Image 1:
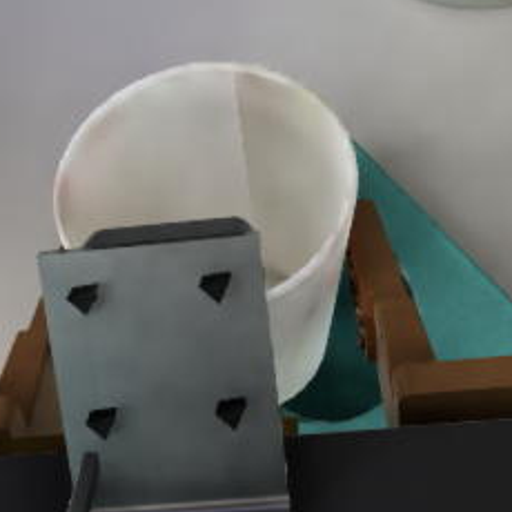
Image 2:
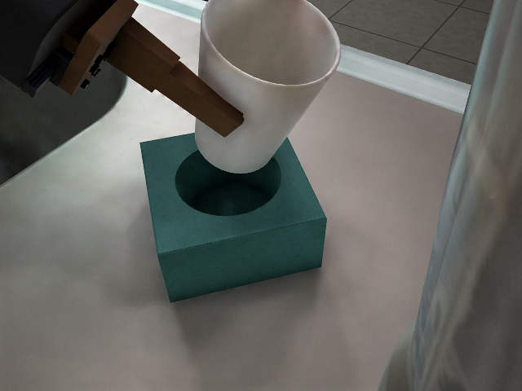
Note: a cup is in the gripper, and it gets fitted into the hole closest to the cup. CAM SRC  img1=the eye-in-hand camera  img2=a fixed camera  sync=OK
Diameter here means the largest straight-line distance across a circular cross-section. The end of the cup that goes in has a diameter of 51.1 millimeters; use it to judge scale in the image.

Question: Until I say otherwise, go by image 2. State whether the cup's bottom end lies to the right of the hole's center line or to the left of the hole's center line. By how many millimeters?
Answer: 5 mm right

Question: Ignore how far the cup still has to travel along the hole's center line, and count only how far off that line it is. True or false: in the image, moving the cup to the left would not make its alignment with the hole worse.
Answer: True

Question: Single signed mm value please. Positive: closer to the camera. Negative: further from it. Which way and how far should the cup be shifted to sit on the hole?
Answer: 18

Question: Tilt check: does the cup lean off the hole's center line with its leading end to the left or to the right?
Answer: left

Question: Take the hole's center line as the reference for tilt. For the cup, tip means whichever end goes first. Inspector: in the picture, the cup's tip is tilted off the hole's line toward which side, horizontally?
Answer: Left

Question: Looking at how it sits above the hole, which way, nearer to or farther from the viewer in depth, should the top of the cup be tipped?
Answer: Away from the viewer

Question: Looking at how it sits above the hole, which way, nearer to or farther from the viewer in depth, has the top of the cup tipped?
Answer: Toward the viewer
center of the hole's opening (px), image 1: (315, 317)
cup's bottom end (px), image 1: (245, 333)
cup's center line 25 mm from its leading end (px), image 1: (233, 291)
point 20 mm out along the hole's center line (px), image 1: (306, 310)
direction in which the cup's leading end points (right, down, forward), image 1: [0.14, 0.57, 0.81]
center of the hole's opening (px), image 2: (228, 176)
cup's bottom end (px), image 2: (234, 140)
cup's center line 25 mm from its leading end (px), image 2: (245, 110)
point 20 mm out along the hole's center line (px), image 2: (225, 147)
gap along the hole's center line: 9 mm
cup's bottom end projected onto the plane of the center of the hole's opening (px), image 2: (235, 153)
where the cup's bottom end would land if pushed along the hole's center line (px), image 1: (251, 336)

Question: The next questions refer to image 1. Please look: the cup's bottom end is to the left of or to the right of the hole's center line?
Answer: left

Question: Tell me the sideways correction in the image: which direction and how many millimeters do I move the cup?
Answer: Right, 18 mm
